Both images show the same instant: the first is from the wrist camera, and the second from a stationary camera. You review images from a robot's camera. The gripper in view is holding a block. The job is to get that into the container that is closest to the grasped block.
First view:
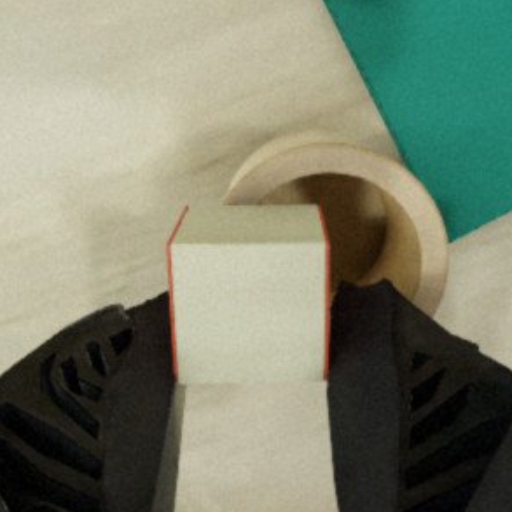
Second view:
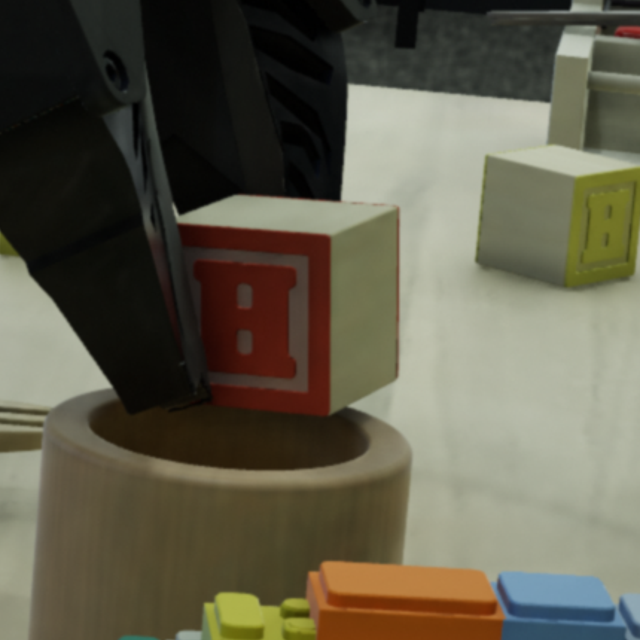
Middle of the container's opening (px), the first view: (328, 265)
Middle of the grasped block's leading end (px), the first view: (254, 265)
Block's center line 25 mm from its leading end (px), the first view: (250, 308)
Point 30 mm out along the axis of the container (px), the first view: (341, 304)
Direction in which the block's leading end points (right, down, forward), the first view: [-0.04, -0.29, 0.96]
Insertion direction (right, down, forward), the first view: [-0.04, -0.20, 0.98]
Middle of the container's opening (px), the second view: (229, 429)
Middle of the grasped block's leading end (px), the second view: (281, 390)
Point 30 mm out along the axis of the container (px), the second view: (244, 244)
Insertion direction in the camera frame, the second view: [-0.08, 0.97, 0.22]
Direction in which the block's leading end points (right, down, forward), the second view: [0.00, 0.98, 0.18]
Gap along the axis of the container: 0.3 cm
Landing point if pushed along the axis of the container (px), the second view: (279, 408)
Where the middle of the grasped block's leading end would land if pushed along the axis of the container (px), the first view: (255, 261)

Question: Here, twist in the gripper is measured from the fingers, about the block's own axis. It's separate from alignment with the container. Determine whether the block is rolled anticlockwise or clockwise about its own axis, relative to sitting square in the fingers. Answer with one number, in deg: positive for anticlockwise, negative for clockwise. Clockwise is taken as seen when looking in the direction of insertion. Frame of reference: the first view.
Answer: -1.5

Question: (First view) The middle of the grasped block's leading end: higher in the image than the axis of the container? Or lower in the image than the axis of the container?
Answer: Higher

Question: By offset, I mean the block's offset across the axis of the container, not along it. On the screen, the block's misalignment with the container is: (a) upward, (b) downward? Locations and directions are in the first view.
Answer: (a) upward

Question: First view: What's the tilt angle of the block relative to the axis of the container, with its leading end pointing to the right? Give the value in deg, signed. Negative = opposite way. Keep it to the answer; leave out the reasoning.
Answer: 0.3

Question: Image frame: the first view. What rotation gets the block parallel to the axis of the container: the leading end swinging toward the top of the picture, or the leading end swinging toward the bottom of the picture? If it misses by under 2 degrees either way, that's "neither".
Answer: Down

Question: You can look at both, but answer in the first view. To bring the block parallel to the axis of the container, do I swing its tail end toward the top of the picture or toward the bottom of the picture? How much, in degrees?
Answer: Up, 5.2 degrees

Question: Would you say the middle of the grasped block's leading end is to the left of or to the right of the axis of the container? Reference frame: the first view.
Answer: Left

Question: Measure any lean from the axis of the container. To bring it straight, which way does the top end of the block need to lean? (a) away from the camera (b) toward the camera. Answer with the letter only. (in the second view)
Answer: b

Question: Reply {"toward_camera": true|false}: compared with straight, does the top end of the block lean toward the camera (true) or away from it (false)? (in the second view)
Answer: {"toward_camera": false}
